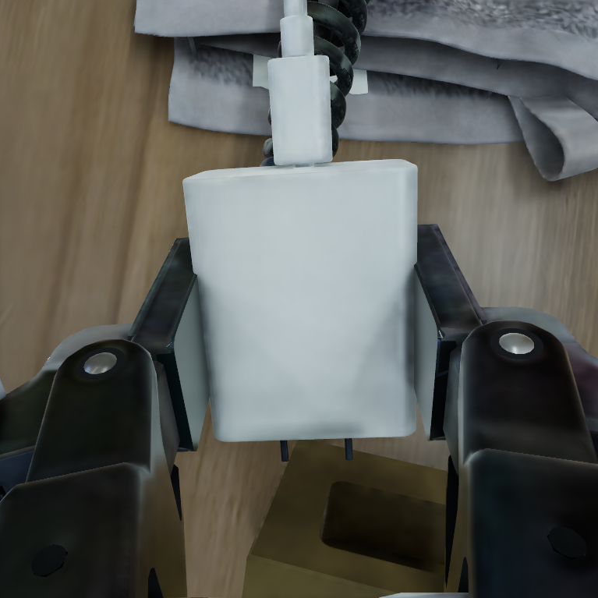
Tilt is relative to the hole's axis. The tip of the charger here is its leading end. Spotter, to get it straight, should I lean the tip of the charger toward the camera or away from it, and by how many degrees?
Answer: Toward the camera, 3°

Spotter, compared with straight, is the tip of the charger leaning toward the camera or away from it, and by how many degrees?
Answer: Away from the camera, 3°

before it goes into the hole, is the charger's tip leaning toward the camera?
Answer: no

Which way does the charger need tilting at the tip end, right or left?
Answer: Left

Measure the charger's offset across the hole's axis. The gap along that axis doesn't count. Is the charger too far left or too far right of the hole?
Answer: left

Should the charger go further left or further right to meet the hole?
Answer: right

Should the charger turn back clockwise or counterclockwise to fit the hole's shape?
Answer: clockwise

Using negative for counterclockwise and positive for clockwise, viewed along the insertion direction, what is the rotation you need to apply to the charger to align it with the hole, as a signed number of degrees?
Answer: +9°
